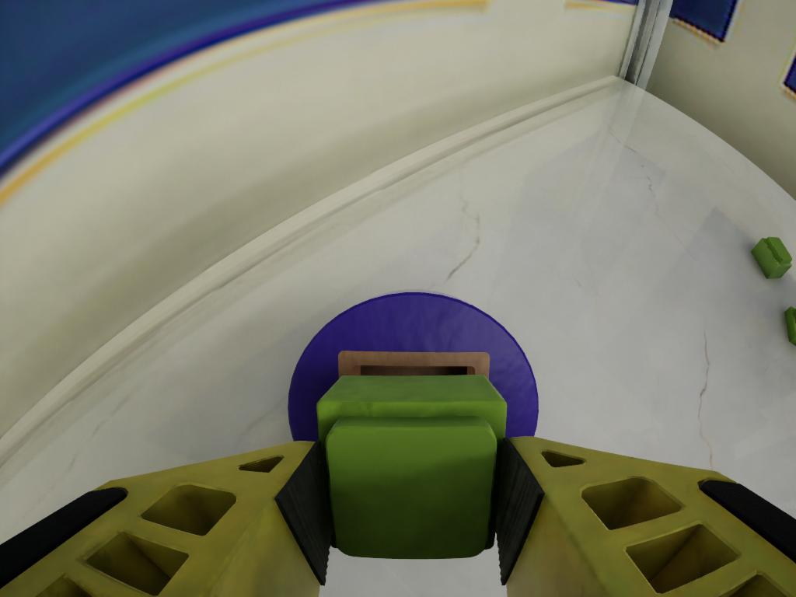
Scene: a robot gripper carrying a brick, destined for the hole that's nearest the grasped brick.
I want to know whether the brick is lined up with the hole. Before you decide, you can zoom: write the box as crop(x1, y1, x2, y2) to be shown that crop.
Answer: crop(280, 290, 540, 550)
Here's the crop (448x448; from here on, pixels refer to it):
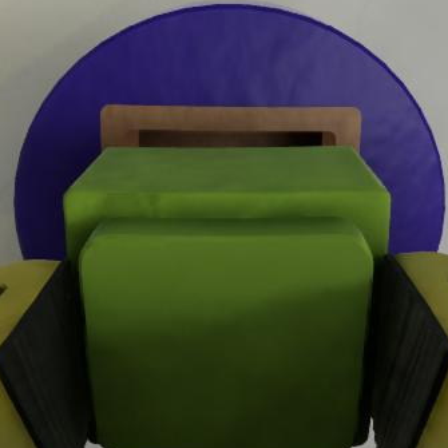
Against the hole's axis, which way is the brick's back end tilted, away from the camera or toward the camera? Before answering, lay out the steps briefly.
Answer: Leading end at (229, 264)
20 mm back along its center line: (226, 342)
If it were straight, that would be at (227, 351)
The difference has a component of 8.6 px toward the camera
At about 7.89 px/mm, that's 8.6 / 7.89 = 1.1 mm
Its back end leans asin(1.1 / 20) = 3° that way, so its leading end points away from the camera
Final answer: Toward
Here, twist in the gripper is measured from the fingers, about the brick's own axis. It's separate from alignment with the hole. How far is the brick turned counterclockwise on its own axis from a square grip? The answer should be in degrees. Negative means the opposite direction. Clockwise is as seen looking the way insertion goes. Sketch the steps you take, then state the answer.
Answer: Across its leading end, its midline runs from (108, 261) to (351, 261)
Square in the fingers, that would run from (108, 262) to (351, 260)
So it's rolled about 1° clockwise
Final answer: -1
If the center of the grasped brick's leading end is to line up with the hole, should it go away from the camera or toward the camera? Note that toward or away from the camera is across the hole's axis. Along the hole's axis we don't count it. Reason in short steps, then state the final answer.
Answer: Leading end at (229, 264), hole at (229, 228)
Gap along the axis ≈ 20.8 mm
Pushed straight in, it lands at (230, 206)
Its miss has a component of 22.3 px toward the camera
Scale that way ≈ 5.62 px/mm
Offset = 22.3 / 5.62 = 4.0 mm
Final answer: Away
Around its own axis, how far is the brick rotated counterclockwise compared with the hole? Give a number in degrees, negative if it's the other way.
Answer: 1
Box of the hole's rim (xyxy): [124, 128, 336, 314]
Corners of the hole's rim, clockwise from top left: (124, 128), (336, 131), (323, 314), (130, 311)
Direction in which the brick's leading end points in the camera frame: [0.05, -0.02, 1.00]
